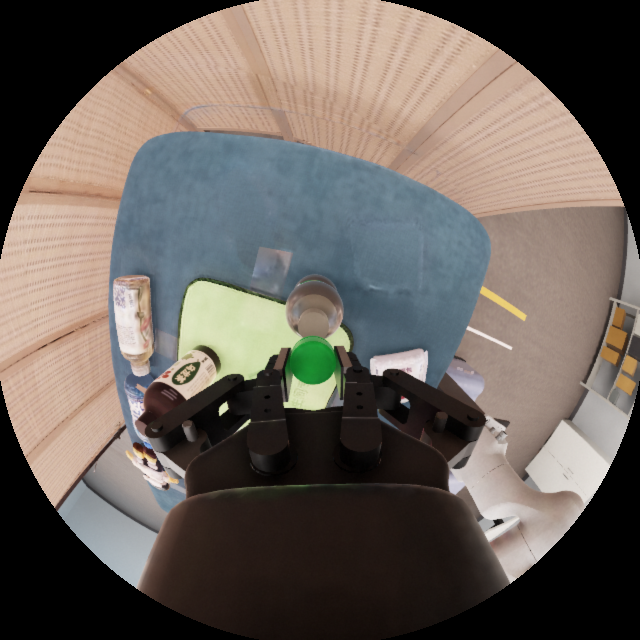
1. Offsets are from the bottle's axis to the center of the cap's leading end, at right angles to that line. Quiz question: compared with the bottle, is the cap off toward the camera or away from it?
Away from it
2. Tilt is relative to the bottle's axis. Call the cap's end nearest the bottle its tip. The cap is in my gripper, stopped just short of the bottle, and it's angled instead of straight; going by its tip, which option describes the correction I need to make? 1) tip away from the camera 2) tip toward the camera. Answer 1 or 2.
2
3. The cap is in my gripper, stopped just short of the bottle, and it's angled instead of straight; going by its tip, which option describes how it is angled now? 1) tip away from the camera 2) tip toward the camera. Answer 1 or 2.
1
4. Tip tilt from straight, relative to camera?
9° away from the camera.
